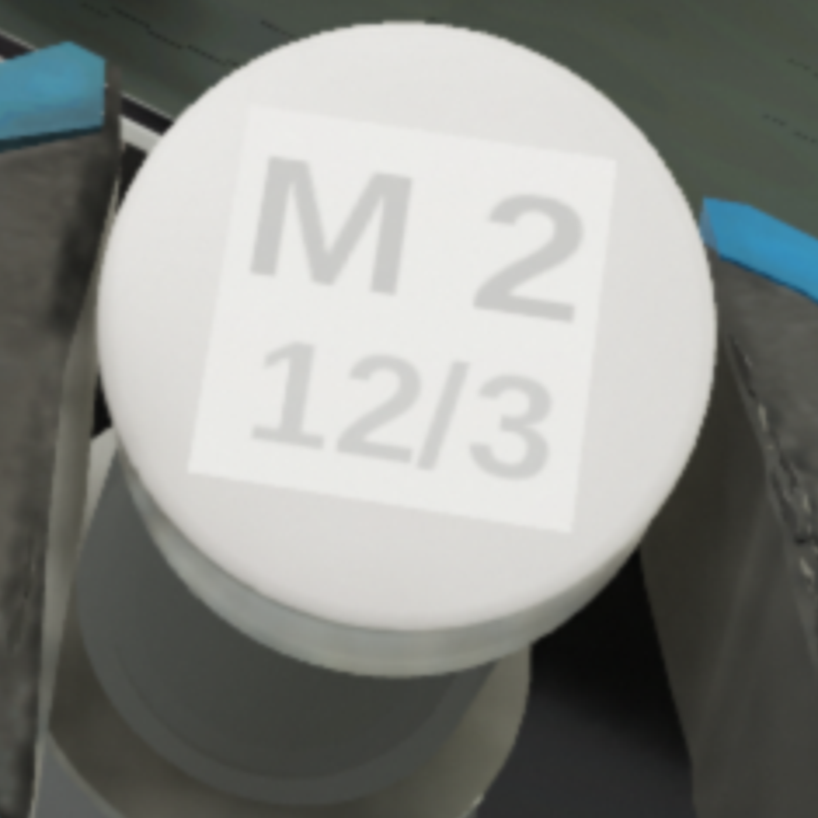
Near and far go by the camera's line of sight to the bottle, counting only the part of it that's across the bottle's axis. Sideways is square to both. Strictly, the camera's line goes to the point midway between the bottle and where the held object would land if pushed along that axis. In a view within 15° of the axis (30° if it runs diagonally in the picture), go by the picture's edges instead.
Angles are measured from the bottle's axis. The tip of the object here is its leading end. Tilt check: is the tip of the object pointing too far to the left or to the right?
right

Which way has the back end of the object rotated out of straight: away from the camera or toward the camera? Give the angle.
Toward the camera, 26°
